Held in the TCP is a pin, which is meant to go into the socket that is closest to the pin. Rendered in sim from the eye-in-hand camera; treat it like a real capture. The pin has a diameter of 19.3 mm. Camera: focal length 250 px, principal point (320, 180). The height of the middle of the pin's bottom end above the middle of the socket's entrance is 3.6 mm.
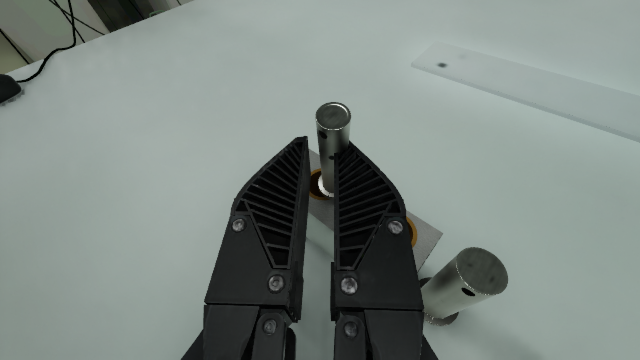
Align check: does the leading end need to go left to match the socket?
Yes
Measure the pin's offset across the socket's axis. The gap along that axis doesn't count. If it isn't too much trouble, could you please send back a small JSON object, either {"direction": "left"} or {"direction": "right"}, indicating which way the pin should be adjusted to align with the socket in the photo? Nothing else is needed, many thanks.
{"direction": "left"}
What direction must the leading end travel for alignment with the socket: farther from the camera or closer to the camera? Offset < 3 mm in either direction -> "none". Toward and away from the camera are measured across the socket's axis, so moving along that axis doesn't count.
Farther
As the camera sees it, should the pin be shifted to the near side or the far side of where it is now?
the far side
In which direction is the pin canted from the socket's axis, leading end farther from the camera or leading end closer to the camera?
Farther
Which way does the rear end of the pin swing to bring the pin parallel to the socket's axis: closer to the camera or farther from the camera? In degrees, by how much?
Farther, 11 degrees
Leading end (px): (333, 184)
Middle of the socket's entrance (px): (323, 183)
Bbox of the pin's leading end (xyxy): [318, 170, 350, 199]
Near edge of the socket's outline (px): (324, 197)
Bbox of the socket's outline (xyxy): [307, 170, 340, 197]
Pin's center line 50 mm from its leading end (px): (333, 136)
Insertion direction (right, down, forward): [0.06, 0.59, 0.80]
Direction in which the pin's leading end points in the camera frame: [0.06, 0.42, 0.90]
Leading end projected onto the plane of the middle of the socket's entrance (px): (334, 188)
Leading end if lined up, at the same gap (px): (323, 180)
